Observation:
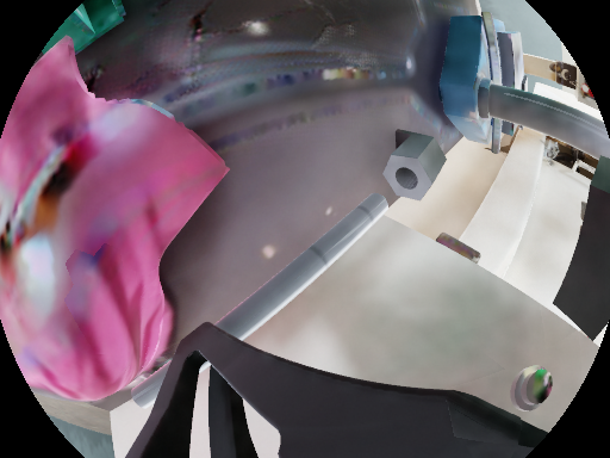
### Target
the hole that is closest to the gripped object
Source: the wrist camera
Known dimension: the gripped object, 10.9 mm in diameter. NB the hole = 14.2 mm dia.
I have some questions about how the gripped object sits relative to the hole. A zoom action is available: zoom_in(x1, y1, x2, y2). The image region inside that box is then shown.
zoom_in(300, 140, 460, 300)
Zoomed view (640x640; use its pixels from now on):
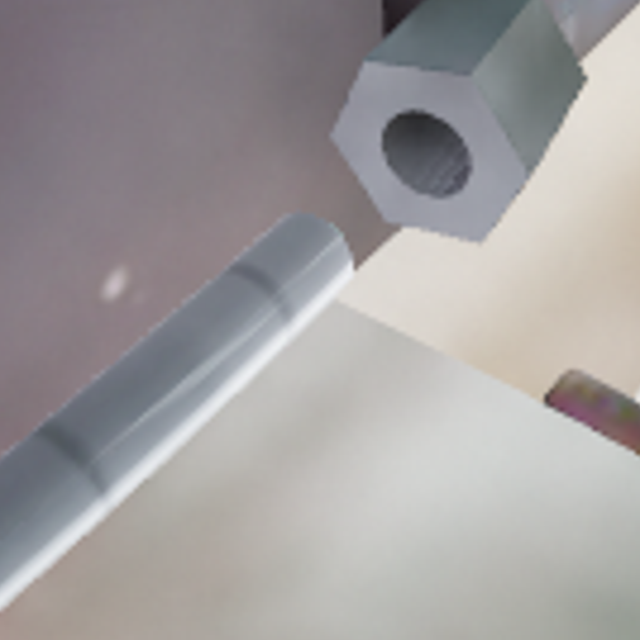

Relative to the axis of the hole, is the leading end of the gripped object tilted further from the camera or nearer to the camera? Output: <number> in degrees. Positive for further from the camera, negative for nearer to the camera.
-1
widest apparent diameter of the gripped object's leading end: 92 px
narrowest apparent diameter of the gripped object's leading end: 58 px
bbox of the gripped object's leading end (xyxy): [280, 207, 356, 286]

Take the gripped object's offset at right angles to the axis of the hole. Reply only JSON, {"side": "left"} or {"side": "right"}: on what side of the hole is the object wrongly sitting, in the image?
{"side": "left"}

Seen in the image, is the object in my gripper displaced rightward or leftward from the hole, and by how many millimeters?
Leftward, 3.0 mm
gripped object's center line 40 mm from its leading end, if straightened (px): (101, 486)
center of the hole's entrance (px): (425, 155)
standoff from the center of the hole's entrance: 29.8 mm
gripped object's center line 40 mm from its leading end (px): (77, 465)
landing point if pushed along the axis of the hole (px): (420, 128)

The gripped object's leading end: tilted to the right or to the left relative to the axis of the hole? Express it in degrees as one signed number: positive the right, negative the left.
4

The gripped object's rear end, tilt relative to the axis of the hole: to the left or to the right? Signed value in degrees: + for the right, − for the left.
-4

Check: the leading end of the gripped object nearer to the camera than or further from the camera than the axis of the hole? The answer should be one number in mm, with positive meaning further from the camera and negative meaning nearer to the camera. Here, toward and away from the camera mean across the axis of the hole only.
-3.2
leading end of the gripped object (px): (317, 247)
